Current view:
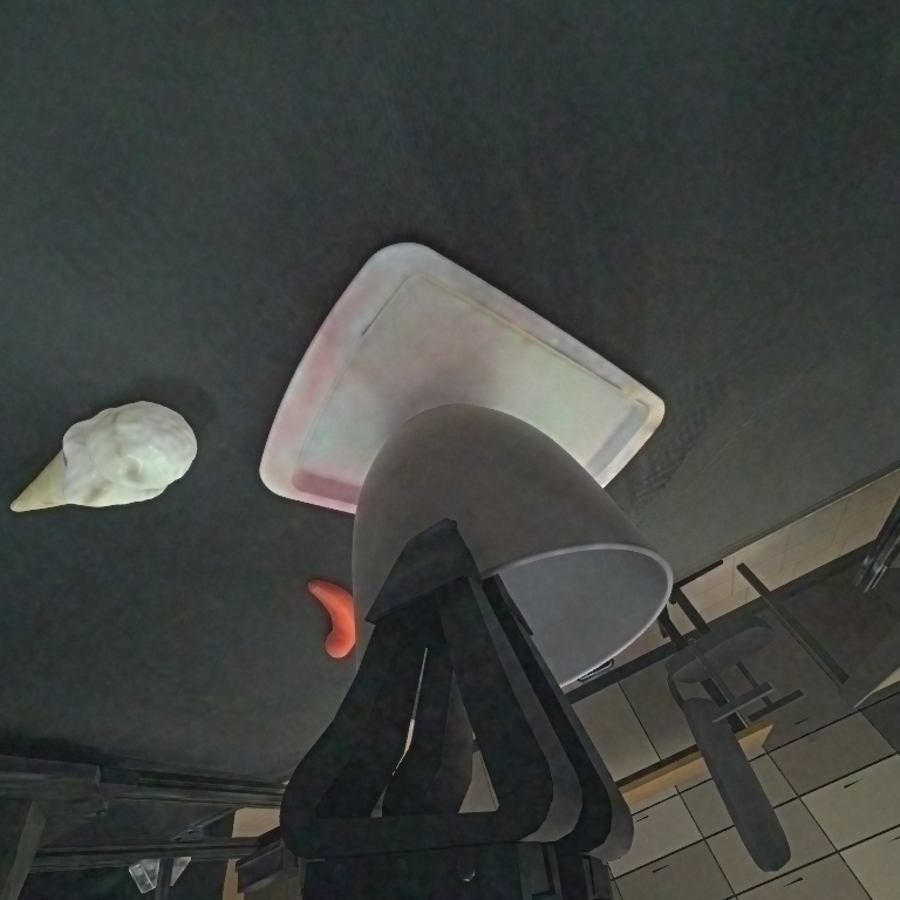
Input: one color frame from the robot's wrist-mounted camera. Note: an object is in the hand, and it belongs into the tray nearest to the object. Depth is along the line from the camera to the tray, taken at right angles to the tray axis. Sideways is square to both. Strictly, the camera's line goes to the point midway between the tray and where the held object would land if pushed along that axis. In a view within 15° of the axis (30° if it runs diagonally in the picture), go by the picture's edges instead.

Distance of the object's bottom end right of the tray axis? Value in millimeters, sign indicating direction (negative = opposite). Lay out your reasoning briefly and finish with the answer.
Leading end at (446, 459), tray at (487, 445)
Gap along the axis ≈ 5.2 mm
Pushed straight in, it lands at (443, 453)
Its miss has a component of 43.0 px left
Scale that way ≈ 1.74 px/mm
Offset = 43.0 / 1.74 = 24.7 mm
Answer: -24.7
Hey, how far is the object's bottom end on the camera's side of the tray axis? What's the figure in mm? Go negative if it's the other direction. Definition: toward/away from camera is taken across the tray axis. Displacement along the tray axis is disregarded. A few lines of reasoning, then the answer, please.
Leading end at (446, 459), tray at (487, 445)
Gap along the axis ≈ 5.2 mm
Pushed straight in, it lands at (443, 453)
Its miss has a component of 12.2 px towards the camera
Scale that way ≈ 1.23 px/mm
Offset = 12.2 / 1.23 = 9.9 mm
Answer: 9.9
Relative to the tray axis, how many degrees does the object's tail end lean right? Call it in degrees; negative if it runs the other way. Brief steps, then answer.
Leading end at (446, 459)
50 mm back along its center line: (473, 528)
If it were straight, that would be at (475, 527)
The difference has a component of 1.6 px left
At about 2.09 px/mm, that's 1.6 / 2.09 = 0.8 mm
Its tail end leans asin(0.8 / 50) = 1° that way, so its leading end points right
Answer: -1
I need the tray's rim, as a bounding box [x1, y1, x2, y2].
[276, 256, 659, 543]
